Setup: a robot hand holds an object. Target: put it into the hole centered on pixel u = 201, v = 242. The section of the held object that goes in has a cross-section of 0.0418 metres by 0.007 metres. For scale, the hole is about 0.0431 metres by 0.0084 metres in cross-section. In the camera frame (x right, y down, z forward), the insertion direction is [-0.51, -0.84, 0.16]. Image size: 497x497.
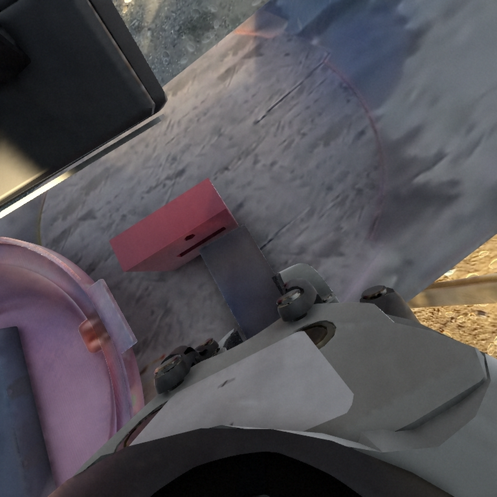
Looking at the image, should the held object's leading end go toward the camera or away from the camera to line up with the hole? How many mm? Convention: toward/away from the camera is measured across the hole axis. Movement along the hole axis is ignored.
Hard to tell from this view: probably between 4.0 mm toward and 7.0 mm away. A closer look or another angle would help.
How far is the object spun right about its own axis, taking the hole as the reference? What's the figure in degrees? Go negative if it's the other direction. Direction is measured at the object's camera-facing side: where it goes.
+2
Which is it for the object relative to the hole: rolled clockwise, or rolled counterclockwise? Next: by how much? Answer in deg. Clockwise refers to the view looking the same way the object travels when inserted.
Clockwise, 2 degrees
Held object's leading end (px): [221, 236]
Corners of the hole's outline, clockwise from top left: [175, 256], [223, 226], [226, 228], [181, 257]
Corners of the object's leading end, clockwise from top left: [197, 249], [243, 222], [244, 224], [200, 250]
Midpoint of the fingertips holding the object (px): [269, 322]
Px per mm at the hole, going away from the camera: 0.4
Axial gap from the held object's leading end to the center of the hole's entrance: 3.1 mm
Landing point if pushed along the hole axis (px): [219, 233]
